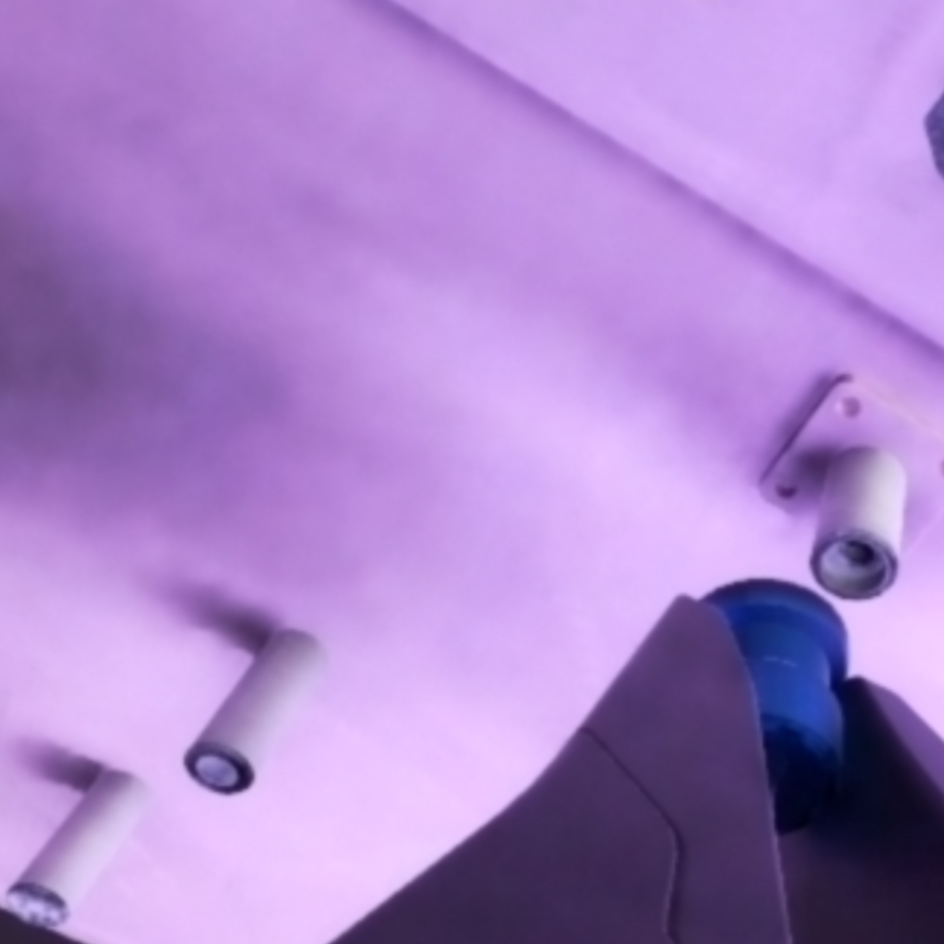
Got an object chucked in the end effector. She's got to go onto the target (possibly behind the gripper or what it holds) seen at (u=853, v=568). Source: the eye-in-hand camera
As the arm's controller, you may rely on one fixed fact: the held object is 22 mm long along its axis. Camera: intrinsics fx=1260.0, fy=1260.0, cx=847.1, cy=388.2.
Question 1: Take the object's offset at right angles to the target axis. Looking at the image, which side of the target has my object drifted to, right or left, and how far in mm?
Left, 7 mm

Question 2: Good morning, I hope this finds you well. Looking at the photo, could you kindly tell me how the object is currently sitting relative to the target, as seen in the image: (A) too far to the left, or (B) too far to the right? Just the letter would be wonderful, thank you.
A

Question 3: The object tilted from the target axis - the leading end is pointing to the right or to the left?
Left

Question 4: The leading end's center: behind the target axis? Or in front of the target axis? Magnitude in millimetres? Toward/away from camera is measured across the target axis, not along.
In front, 4 mm

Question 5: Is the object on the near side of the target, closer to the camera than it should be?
Yes
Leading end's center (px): [764, 640]
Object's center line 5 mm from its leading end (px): [761, 684]
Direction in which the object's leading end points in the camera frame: [0.00, -0.51, 0.86]
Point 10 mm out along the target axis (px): [843, 639]
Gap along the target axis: 16 mm
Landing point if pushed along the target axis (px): [790, 524]
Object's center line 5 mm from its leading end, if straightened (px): [755, 683]
